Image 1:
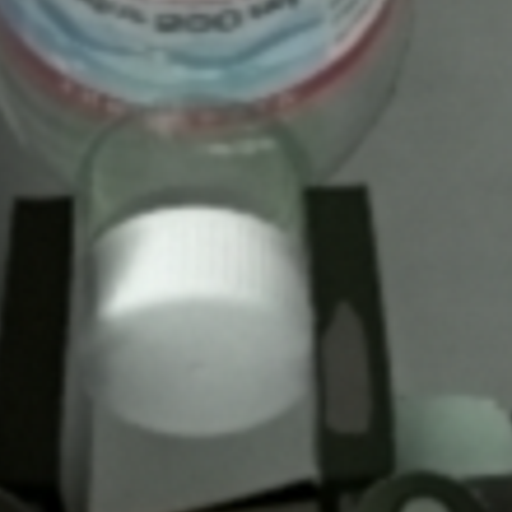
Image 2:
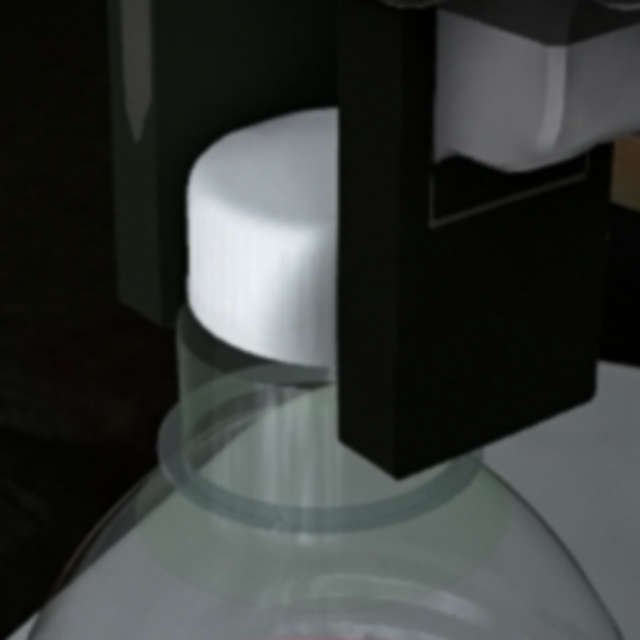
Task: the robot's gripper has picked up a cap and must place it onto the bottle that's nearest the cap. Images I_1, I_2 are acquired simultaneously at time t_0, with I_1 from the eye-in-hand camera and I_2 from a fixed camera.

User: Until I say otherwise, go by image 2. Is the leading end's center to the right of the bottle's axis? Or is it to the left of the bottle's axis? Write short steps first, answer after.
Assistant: Leading end at [350, 288], bottle at [319, 432]
Gap along the axis ≈ 12.9 mm
Pushed straight on, it lands at [351, 420]
Its miss has a component of 31.9 px to the right
Scale that way ≈ 11.62 px/mm
Offset = 31.9 / 11.62 = 2.7 mm
Answer: Right
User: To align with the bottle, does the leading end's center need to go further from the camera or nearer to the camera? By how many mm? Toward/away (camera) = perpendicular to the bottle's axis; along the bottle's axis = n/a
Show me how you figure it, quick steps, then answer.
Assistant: Image 2: leading end at [350, 288], bottle at [319, 432]
Image 1: leading end at [196, 292], bottle at [194, 190]
Let g be the gap along the axis, d the offset away from image 2's camera, and s the offset to the right in image 2
s ≈ 2.7 mm
In image 2 it looks 12.1 mm out along the axis: 0.86 g + 0.51 d = 12.1
In image 1 it looks 0.0 mm across the axis (right is positive): 0.82 d - 0.58 s = 0.0
Solving: g = 12.9 mm, d = 1.9 mm
Answer: 1.9 mm nearer
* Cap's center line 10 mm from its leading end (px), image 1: [196, 362]
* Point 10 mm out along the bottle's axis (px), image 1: [195, 253]
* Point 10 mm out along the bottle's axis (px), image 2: [317, 330]
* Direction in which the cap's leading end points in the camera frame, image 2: [0.07, 0.86, 0.50]
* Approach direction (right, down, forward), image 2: [0.08, 0.87, 0.49]
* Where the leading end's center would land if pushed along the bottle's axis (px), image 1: [194, 210]
